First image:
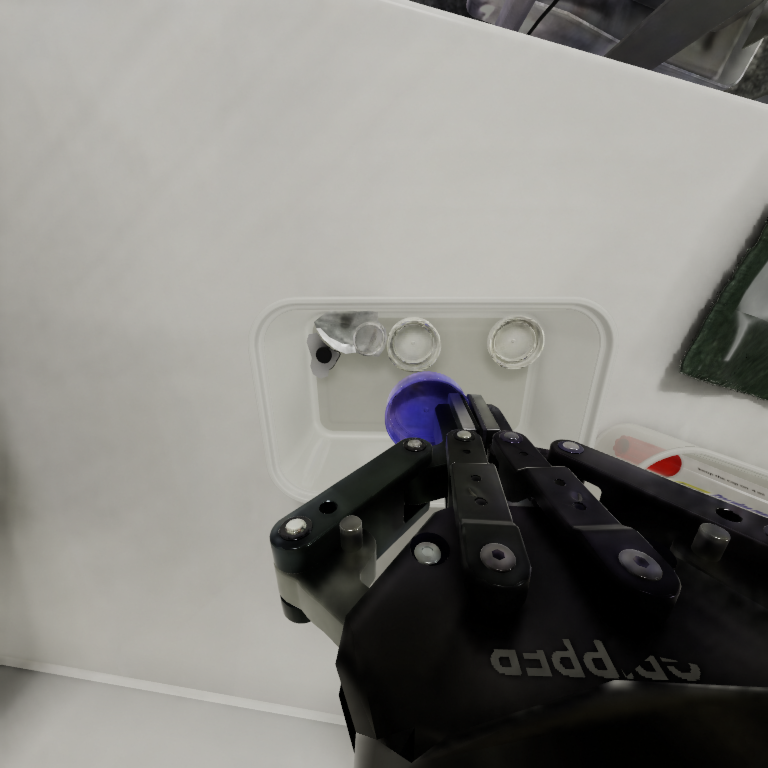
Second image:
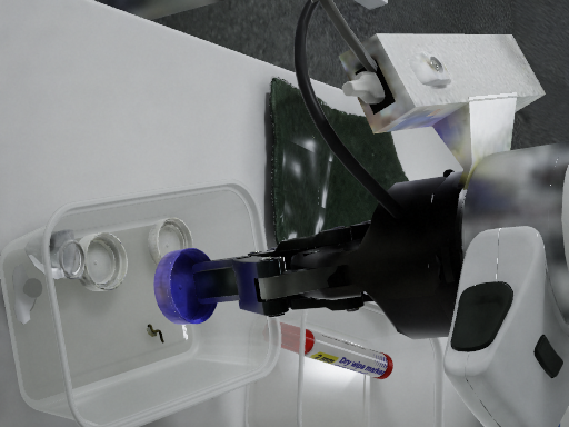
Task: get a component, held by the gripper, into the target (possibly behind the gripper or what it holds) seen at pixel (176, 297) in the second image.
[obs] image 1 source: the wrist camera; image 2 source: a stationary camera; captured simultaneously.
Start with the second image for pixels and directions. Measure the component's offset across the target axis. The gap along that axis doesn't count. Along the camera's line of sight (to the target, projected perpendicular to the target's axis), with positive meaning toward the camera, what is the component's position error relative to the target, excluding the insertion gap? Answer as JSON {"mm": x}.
{"mm": 1}
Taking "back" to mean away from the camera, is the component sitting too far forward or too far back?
too far forward
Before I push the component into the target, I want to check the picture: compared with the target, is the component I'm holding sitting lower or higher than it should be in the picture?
higher
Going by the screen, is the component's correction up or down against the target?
The correction is down on the screen.
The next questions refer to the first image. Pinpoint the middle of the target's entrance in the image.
(426,415)
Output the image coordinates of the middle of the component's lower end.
(426,408)
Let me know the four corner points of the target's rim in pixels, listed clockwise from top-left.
(247,304), (623,303), (573,506), (277,500)
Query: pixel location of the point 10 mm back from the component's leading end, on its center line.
(427,418)
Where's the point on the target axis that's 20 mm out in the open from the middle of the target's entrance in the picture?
(430,435)
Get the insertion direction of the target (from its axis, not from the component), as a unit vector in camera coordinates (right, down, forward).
[0.04, -0.37, 0.93]
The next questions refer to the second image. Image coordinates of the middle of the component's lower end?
(178,287)
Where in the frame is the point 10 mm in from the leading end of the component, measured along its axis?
(193,285)
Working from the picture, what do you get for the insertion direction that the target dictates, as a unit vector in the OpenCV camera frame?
[-0.80, 0.12, 0.59]
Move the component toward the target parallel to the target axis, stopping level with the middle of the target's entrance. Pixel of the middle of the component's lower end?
(173,288)
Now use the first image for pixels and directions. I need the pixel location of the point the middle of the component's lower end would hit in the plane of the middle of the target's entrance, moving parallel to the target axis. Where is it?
(425,405)
